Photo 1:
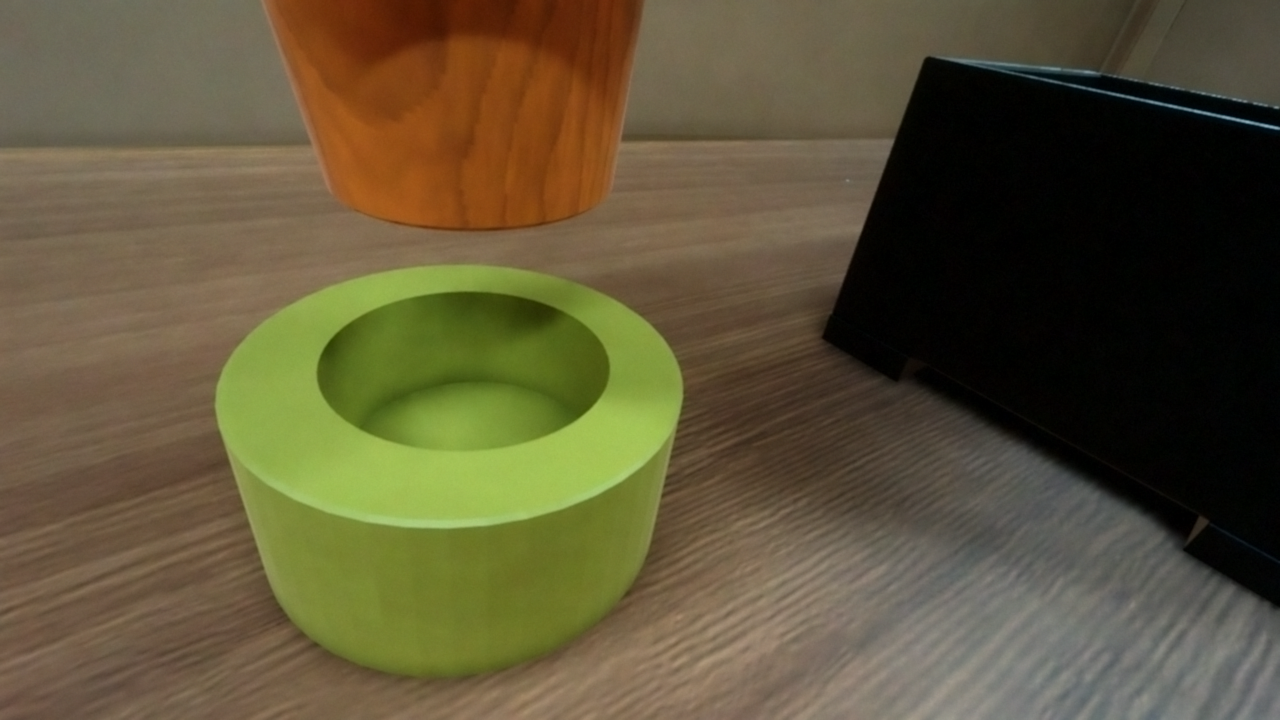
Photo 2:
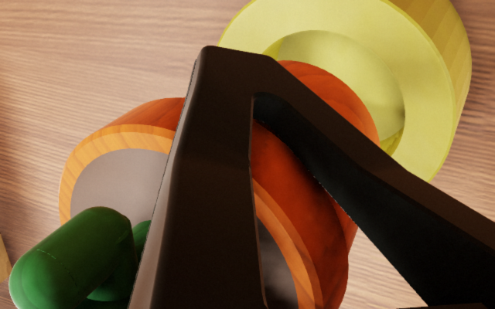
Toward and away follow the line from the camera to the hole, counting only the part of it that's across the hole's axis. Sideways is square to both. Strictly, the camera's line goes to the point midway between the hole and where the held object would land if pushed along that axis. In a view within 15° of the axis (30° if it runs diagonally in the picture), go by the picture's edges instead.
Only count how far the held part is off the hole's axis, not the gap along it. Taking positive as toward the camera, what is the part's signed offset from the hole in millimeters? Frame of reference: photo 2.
+7 mm

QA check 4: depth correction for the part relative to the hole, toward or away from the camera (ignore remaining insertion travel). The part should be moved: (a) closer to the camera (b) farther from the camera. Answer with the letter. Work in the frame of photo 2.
b

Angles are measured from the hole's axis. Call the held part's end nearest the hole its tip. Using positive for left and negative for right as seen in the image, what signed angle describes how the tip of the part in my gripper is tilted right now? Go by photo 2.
-3.5°

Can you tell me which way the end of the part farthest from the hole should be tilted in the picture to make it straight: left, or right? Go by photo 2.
Right
